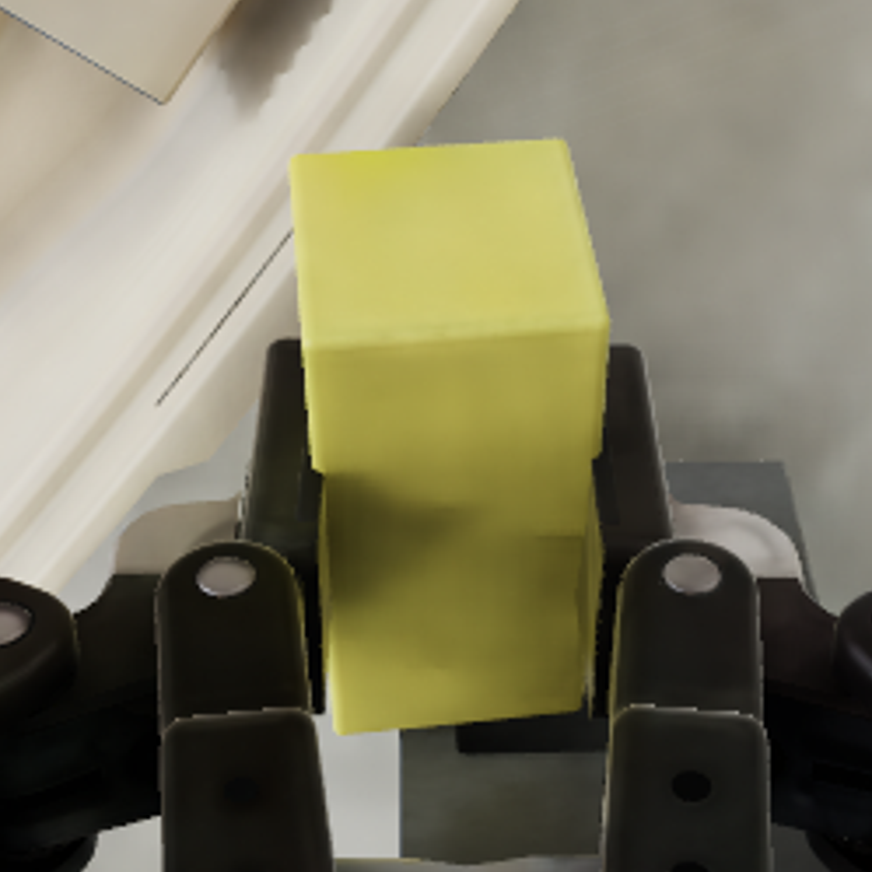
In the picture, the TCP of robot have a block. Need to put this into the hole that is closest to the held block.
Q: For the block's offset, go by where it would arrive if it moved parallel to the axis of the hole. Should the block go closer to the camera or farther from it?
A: Closer
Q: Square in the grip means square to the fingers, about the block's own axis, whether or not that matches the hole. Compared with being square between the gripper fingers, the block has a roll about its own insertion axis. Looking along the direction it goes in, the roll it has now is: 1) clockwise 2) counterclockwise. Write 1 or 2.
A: 2
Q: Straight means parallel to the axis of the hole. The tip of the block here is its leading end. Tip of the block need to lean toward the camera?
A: Yes
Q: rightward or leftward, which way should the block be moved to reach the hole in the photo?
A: rightward
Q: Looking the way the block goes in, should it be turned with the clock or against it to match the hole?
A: With it
